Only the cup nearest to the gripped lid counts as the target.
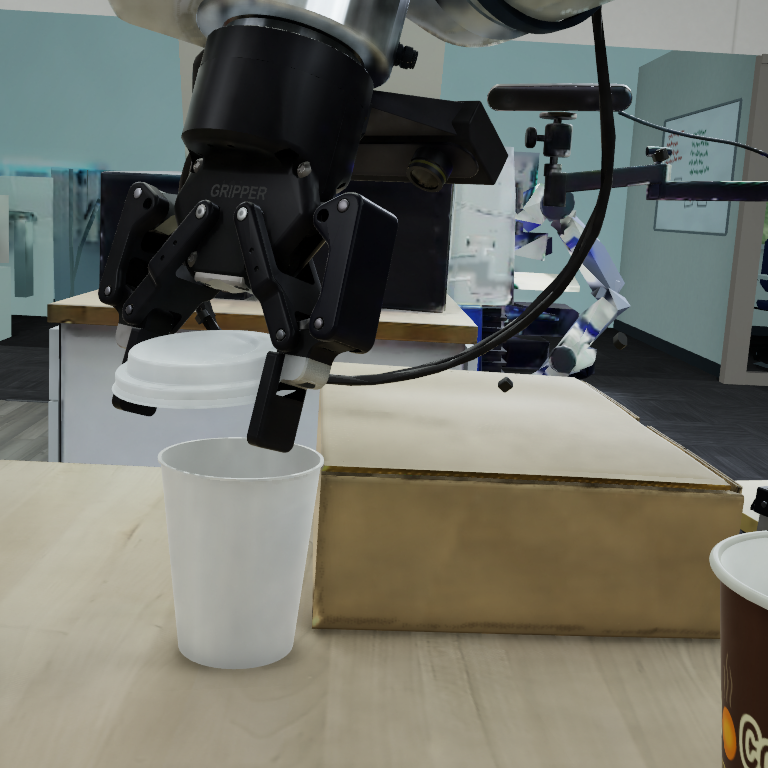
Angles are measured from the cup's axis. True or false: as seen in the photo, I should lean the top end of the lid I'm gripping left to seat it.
False

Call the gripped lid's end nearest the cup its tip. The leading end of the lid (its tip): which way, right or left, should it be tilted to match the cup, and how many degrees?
Left, 4.6°

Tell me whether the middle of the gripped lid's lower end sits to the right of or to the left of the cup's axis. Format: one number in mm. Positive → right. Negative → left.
-14.5

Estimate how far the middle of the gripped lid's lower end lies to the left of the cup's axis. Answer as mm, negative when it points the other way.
14.5

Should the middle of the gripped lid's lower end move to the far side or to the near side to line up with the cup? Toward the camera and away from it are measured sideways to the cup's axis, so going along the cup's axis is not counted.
far side

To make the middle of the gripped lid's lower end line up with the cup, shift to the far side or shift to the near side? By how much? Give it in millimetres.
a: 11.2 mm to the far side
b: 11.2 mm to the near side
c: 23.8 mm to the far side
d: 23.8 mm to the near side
c

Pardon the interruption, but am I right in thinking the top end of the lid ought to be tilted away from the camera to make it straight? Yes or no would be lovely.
Yes

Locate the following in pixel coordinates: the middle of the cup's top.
x=241, y=456

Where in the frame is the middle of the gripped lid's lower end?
x=211, y=381

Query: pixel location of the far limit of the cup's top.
x=241, y=437

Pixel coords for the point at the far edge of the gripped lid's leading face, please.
x=212, y=358

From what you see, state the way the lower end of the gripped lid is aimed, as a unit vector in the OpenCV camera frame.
[0.01, 0.96, 0.26]

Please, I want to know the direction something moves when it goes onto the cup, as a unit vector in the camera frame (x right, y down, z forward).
[-0.05, 0.98, 0.17]

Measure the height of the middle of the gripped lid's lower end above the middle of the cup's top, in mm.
39.4 mm

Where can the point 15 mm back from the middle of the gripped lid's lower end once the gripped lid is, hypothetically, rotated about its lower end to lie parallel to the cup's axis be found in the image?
x=211, y=346

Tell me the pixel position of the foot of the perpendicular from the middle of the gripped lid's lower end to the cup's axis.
x=244, y=373

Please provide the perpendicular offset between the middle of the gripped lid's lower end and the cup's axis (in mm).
27.9 mm
